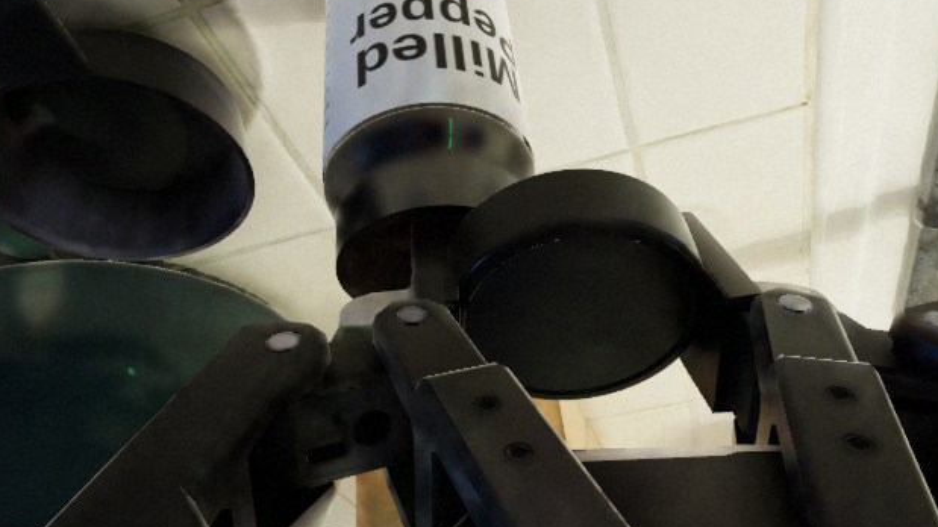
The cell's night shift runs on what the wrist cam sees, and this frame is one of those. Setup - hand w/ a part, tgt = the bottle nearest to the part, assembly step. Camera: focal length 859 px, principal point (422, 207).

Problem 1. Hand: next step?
Tilt the part's rear end 12.1° away from the viewer, pivoting on its leading end. Move the part 24 mm to the left and 7 mm away from the viewer. Then push it straight on.
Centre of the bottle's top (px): (436, 267)
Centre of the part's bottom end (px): (565, 264)
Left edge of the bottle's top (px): (337, 280)
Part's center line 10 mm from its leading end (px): (574, 305)
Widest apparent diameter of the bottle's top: 202 px
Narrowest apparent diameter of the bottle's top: 114 px
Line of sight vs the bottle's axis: 56.0°
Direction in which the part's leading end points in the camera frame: [-0.03, -0.64, 0.77]
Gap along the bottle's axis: 8 mm
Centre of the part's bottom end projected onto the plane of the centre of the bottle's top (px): (558, 228)
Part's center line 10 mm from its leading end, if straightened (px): (575, 312)
